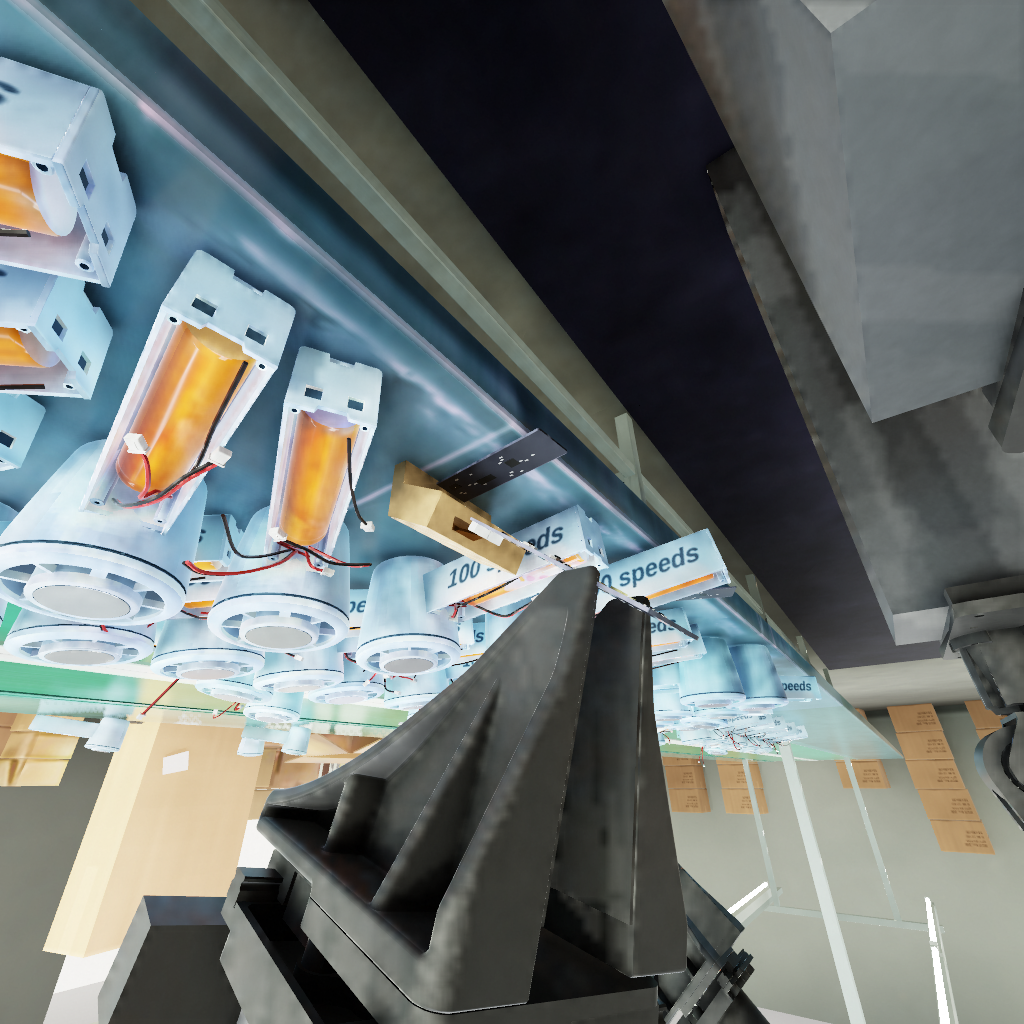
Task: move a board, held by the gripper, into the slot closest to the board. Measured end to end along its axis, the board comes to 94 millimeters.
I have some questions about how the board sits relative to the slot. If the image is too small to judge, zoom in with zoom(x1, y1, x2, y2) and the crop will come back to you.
zoom(360, 400, 620, 660)
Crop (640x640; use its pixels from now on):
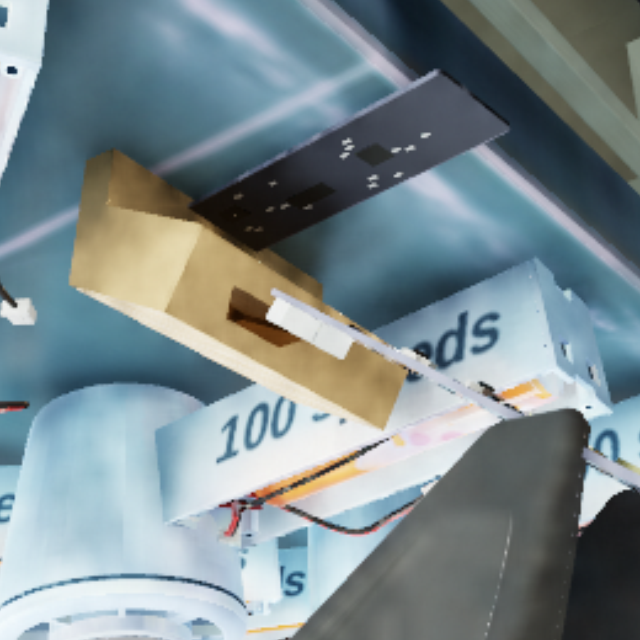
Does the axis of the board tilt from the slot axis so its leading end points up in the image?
yes
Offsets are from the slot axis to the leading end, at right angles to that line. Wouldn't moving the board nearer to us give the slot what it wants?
No
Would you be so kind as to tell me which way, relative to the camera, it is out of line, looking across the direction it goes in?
Toward the camera
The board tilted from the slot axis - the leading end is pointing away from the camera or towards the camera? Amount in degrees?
17° away
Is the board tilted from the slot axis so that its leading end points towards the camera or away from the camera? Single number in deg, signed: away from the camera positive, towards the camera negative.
17
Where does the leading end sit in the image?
(312, 326)
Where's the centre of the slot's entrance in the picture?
(268, 323)
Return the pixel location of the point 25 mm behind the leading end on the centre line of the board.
(390, 369)
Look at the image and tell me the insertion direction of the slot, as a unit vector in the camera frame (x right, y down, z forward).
[-0.73, -0.15, 0.67]
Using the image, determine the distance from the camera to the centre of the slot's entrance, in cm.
19.4 cm
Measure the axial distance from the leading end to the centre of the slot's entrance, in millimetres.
11
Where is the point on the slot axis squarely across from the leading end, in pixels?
(315, 336)
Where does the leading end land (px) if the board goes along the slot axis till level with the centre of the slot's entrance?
(264, 314)
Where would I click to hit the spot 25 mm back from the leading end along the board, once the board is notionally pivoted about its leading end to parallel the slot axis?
(432, 358)
